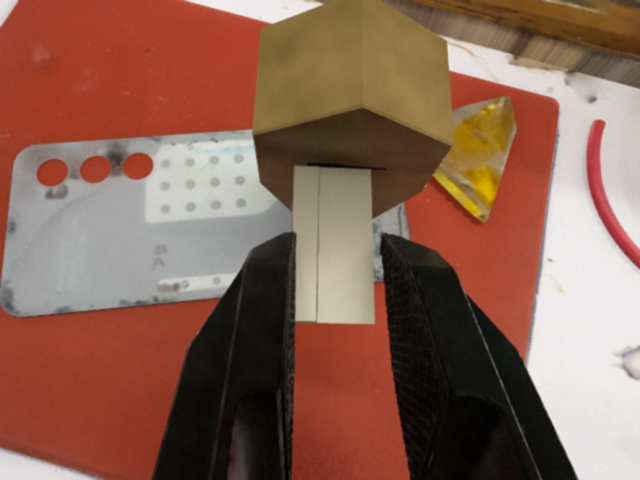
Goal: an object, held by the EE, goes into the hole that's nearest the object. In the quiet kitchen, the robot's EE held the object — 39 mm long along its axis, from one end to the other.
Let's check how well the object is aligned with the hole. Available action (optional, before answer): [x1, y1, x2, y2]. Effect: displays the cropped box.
[190, 70, 470, 350]
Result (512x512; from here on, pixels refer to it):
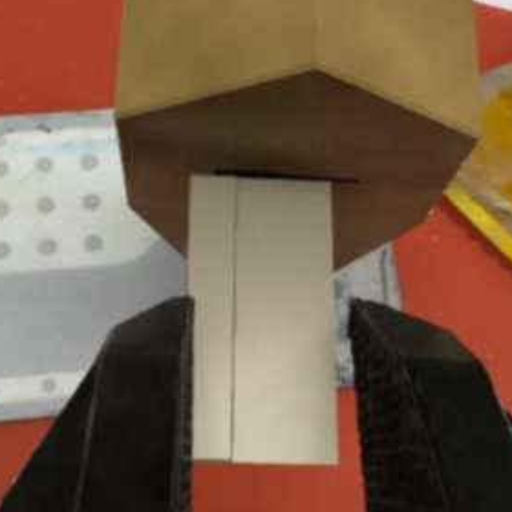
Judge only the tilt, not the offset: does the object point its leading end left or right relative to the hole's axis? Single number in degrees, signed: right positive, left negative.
-1
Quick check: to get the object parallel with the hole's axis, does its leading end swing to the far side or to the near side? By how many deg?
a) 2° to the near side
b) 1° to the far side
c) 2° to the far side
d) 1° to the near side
a
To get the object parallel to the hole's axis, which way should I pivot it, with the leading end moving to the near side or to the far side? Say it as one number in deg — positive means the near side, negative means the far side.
2
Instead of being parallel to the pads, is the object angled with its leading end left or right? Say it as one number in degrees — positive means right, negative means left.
0
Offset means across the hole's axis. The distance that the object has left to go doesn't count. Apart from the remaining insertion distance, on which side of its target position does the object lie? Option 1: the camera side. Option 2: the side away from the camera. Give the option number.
1
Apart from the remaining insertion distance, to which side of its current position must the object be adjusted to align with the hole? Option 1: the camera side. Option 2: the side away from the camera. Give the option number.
2
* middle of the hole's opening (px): [287, 177]
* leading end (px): [260, 179]
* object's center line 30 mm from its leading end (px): [259, 391]
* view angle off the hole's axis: 63°
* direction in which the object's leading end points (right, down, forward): [0.02, -0.94, 0.33]
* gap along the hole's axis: 2 mm
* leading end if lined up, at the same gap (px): [287, 190]
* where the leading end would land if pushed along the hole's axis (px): [260, 166]
